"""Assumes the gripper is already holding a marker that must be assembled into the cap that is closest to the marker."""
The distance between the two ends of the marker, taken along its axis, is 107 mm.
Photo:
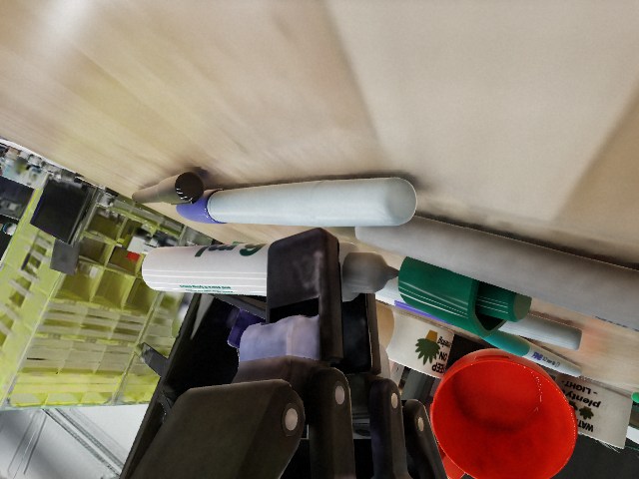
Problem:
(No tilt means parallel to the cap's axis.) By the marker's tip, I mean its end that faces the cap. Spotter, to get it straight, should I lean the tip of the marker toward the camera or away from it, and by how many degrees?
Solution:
Toward the camera, 16°
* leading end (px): (400, 273)
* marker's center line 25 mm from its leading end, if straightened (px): (341, 259)
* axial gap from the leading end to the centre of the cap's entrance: 0.0060 m
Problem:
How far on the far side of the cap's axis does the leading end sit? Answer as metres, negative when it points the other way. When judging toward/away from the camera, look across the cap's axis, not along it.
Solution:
0.0002
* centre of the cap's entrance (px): (417, 276)
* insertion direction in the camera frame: [0.61, 0.11, -0.78]
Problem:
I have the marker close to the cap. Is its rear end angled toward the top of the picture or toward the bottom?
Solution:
Bottom
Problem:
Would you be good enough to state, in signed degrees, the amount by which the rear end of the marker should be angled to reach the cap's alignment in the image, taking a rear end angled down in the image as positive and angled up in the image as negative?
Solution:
-11°
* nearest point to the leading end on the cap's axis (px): (400, 272)
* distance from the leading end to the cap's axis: 0.0002 m
